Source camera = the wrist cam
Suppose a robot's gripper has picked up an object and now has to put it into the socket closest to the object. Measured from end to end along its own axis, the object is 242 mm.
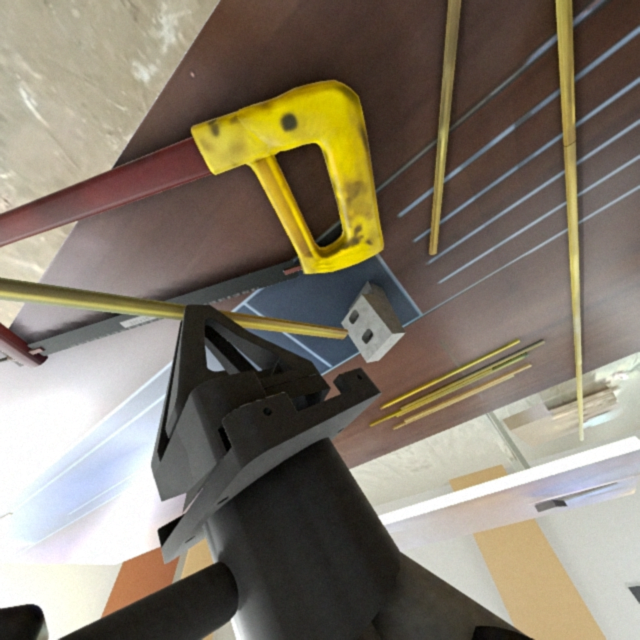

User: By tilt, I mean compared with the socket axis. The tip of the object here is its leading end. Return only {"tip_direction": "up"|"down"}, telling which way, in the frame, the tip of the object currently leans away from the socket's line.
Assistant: {"tip_direction": "down"}
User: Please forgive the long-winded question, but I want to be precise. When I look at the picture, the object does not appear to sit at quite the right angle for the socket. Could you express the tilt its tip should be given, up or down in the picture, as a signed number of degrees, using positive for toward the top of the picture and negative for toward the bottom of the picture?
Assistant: +8.6°
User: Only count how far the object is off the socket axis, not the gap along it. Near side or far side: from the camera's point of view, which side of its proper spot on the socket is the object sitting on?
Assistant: Near side
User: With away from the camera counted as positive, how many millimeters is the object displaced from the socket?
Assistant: -3 mm
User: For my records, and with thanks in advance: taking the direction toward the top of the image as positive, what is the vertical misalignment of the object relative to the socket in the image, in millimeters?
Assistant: +4 mm
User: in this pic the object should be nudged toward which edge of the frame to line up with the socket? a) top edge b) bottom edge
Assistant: b
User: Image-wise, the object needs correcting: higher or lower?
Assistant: Lower
